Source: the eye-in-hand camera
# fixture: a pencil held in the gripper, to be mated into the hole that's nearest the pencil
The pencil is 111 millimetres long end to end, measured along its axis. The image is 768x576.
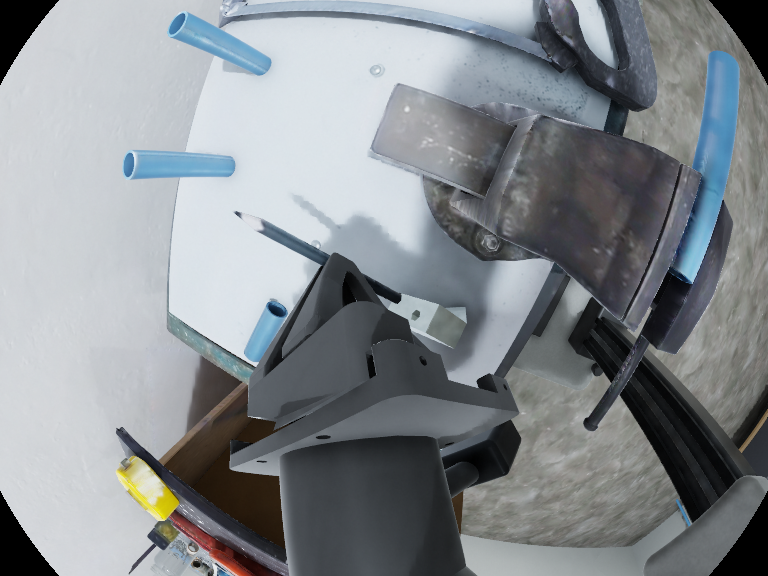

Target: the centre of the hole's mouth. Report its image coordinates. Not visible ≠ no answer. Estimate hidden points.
(415,315)
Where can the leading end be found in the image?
(397,298)
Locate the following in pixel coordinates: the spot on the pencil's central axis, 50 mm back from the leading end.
(334,265)
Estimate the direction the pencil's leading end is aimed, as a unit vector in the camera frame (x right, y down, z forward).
[0.71, 0.38, 0.59]
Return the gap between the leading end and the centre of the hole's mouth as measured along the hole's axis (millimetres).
20.9 mm
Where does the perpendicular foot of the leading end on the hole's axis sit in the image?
(394,302)
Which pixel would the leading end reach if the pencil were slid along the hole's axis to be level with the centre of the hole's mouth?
(419,312)
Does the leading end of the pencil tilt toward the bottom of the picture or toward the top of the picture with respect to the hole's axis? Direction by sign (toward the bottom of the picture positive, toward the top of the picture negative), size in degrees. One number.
-3
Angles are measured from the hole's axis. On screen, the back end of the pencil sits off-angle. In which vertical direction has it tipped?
Down
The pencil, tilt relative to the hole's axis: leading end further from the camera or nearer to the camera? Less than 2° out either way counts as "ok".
further
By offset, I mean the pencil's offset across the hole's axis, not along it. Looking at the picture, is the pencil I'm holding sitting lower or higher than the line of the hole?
higher
